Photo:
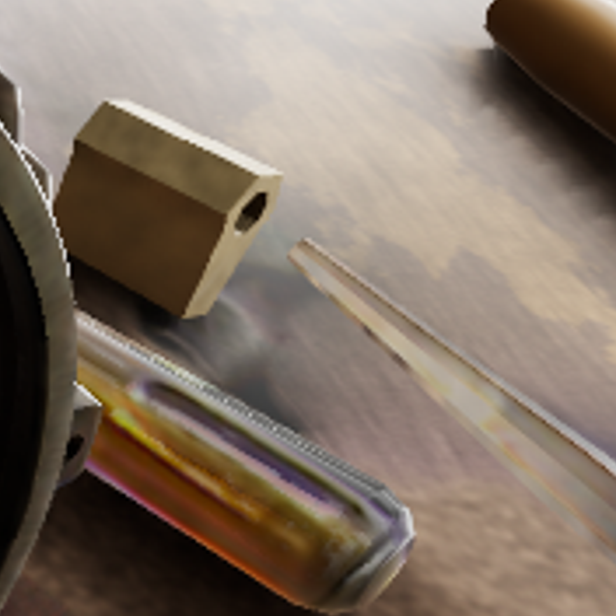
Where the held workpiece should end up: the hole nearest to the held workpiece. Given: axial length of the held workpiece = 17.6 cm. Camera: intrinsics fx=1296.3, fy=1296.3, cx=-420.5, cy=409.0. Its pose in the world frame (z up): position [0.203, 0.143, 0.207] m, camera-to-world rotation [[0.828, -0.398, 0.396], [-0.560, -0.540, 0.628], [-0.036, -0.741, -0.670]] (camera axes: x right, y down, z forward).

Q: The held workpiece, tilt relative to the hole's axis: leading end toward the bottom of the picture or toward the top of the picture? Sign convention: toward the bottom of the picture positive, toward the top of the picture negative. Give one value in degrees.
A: -11
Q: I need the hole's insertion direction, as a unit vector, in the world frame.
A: [0.00, 1.00, 0.00]
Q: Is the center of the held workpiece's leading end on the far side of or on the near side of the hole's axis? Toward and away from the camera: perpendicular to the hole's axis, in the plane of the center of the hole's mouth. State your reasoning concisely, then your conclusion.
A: Leading end at x=298, y=249, hole at x=251, y=213
Gap along the axis ≈ 16.9 mm
Pushed straight in, it lands at x=231, y=215
Its miss has a component of 15.7 px to the near side
Scale that way ≈ 1.73 px/mm
Offset = 15.7 / 1.73 = 9.1 mm
=> Near side
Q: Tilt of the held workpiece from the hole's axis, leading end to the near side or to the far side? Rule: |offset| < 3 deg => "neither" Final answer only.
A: Far side
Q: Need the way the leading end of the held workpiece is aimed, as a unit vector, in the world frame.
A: [0.22, 0.97, 0.09]
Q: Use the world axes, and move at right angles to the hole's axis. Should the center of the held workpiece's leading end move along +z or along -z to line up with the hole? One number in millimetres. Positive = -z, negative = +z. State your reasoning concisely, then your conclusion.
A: Move toward the bottom of the picture ≈ -2.2 mm, along [-0.55, 0.00, -0.84]
Move to the far side ≈ 9.1 mm, along [0.84, 0.00, -0.55]
z: -2.2 × -0.84 + 9.1 × -0.55 = -3.2 mm
=> +3.2
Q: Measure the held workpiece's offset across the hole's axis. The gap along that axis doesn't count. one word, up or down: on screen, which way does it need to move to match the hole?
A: up
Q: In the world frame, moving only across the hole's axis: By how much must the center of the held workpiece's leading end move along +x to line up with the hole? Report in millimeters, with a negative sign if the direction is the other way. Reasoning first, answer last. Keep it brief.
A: Move toward the bottom of the picture ≈ -2.2 mm, along [-0.55, 0.00, -0.84]
Move to the far side ≈ 9.1 mm, along [0.84, 0.00, -0.55]
x: -2.2 × -0.55 + 9.1 × 0.84 = 8.9 mm
=> +8.9
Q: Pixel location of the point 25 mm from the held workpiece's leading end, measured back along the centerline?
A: x=385, y=321
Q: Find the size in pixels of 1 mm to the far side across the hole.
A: 1.7
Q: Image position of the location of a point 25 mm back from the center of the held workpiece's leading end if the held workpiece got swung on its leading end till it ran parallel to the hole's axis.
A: x=408, y=305
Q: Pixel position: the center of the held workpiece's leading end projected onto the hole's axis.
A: x=317, y=247
